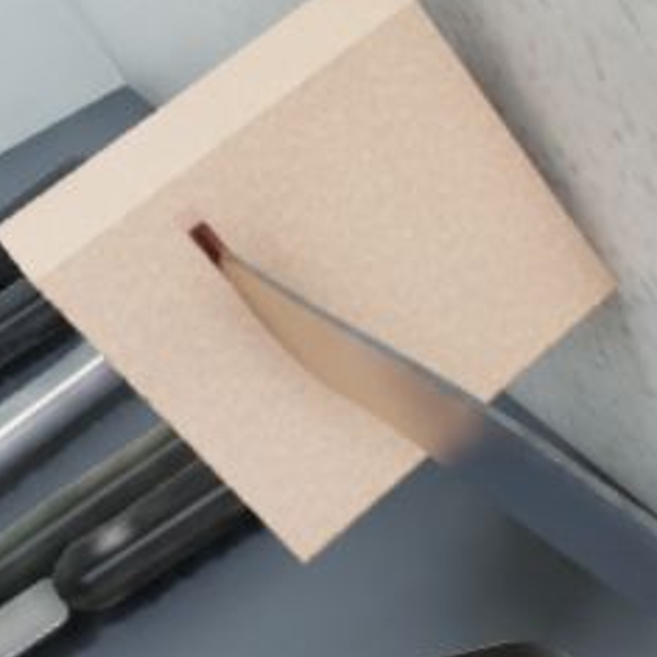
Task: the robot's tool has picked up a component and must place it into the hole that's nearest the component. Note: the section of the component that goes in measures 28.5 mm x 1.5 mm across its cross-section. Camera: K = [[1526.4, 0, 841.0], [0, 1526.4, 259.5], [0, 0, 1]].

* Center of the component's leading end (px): (246, 299)
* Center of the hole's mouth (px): (251, 291)
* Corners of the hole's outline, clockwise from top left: (186, 232), (202, 220), (312, 346), (297, 359)
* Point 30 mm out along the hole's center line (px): (303, 332)
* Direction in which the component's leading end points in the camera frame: [-0.63, -0.20, 0.75]
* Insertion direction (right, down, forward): [-0.58, -0.20, 0.79]
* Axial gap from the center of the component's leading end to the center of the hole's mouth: 0.03 cm
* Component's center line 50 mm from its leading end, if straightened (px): (338, 373)
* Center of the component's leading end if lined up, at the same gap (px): (252, 291)
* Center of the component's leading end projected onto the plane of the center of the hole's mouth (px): (246, 298)
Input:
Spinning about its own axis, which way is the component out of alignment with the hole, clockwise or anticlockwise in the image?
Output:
It's out clockwise.
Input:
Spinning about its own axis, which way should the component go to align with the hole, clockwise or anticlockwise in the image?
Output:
It should go anticlockwise.
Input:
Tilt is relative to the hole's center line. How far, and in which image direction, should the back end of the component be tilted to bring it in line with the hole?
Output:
4° to the left
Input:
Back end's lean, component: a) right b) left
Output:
a
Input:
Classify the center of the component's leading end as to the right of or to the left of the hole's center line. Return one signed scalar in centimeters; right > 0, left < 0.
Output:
-0.10
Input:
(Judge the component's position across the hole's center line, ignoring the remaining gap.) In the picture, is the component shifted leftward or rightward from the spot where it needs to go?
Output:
It's shifted leftward.
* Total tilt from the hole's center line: 4°
